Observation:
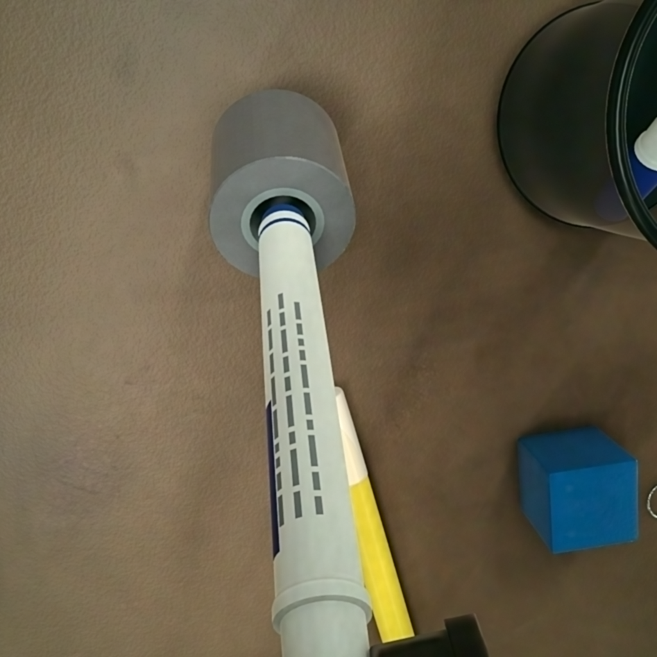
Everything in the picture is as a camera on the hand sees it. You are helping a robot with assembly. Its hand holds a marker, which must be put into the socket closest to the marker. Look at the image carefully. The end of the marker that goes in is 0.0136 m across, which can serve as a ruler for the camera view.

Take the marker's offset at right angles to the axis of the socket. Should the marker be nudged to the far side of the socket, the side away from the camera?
Yes
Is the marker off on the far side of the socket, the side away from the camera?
No
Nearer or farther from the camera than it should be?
nearer
